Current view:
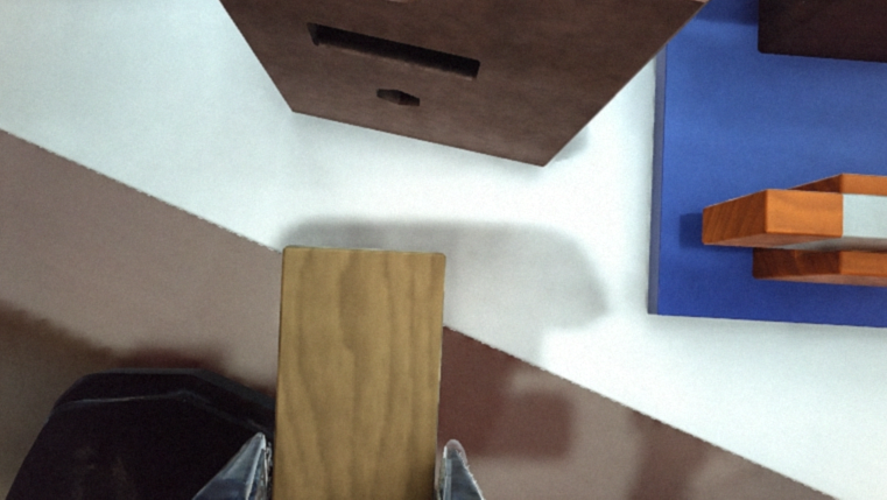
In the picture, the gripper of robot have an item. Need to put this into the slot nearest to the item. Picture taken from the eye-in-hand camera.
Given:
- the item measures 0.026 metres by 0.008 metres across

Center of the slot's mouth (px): x=394, y=53
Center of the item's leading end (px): x=365, y=248
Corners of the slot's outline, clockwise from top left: x=304, y=21, x=481, y=60, x=475, y=81, x=314, y=45
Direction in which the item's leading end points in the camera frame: [0.05, -1.00, -0.03]
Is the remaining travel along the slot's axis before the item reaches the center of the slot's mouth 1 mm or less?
No
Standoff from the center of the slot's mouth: 33 mm
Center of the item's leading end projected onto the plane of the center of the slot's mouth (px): x=407, y=60
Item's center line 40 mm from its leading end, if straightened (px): x=310, y=492
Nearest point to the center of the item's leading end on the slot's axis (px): x=351, y=245
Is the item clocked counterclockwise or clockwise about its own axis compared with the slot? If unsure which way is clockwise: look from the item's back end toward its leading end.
Clockwise
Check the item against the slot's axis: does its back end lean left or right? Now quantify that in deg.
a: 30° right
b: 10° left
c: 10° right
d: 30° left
c
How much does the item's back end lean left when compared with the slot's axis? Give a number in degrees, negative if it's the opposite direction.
-10
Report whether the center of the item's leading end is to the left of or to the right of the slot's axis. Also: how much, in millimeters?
Right, 2 mm
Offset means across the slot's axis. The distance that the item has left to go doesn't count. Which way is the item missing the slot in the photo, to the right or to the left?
It's missing it to the right.
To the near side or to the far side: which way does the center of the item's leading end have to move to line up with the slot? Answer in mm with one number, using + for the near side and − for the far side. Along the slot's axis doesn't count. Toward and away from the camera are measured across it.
2
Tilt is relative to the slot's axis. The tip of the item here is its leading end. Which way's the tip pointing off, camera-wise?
Toward the camera.
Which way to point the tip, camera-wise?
Away from the camera.
